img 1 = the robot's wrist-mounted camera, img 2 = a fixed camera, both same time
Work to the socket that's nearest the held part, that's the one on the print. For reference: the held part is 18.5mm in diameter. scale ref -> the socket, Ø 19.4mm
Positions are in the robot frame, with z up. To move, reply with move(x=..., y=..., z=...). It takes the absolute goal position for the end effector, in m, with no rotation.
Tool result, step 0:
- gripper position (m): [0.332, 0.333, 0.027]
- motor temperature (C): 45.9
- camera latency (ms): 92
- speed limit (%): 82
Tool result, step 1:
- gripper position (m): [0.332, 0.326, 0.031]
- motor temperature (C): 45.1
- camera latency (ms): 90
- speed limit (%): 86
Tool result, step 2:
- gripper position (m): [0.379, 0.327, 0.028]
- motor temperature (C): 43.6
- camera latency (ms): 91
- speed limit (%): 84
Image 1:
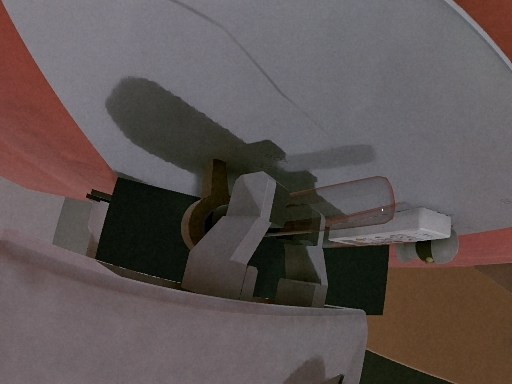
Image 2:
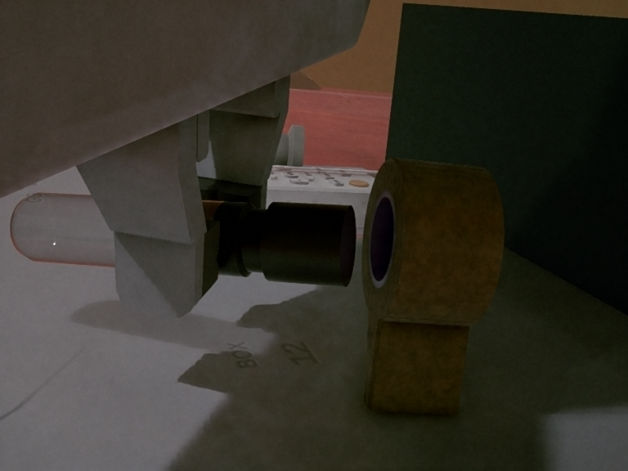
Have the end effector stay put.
move(x=0.379, y=0.327, z=0.028)
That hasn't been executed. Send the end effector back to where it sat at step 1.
move(x=0.332, y=0.326, z=0.031)
